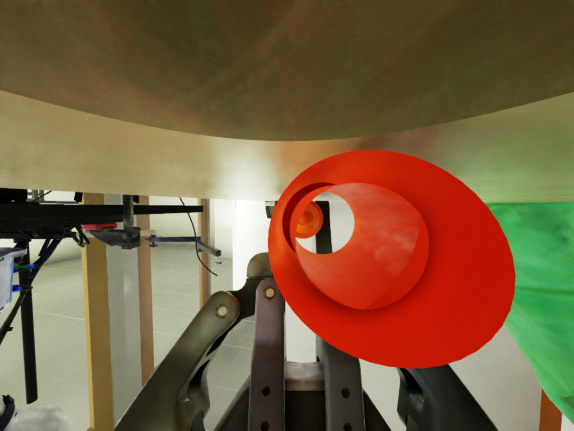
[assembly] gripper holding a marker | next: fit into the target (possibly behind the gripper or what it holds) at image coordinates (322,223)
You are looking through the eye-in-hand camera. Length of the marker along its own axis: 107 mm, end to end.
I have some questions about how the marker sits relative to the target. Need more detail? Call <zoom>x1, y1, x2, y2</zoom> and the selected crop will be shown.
<zoom>240, 170, 390, 320</zoom>
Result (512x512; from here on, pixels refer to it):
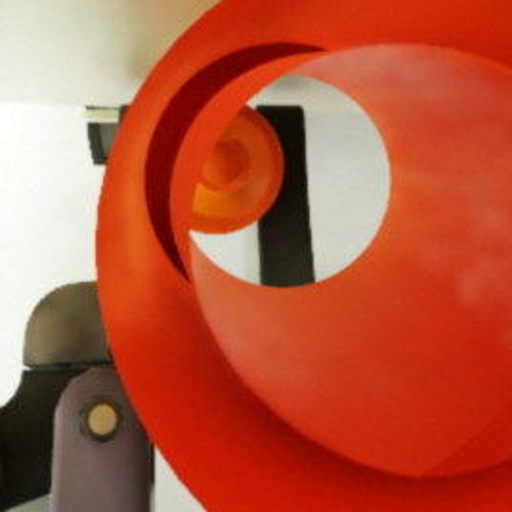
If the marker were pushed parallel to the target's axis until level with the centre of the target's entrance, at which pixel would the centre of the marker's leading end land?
[245, 183]
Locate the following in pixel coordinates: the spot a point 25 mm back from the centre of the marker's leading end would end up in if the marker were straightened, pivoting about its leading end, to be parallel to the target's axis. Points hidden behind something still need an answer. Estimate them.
[214, 152]
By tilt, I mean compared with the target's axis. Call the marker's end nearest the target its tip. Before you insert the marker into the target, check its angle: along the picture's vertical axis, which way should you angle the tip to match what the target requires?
Down
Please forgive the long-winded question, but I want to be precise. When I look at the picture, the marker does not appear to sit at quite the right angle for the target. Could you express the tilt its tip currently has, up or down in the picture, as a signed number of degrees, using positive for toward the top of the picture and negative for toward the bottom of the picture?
+4°
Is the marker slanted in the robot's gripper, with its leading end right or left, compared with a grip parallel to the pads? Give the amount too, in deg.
Left, 1°
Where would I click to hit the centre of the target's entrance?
[281, 181]
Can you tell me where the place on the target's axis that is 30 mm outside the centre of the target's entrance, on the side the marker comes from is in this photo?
[242, 158]
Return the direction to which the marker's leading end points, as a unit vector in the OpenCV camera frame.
[-0.03, -0.03, -1.00]
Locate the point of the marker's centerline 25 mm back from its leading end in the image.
[212, 166]
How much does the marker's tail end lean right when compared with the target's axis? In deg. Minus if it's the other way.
-1
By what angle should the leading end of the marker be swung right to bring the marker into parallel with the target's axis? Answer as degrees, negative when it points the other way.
-1
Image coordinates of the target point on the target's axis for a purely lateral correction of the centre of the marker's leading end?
[246, 160]
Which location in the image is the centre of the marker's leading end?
[224, 162]
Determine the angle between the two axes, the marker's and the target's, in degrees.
4°
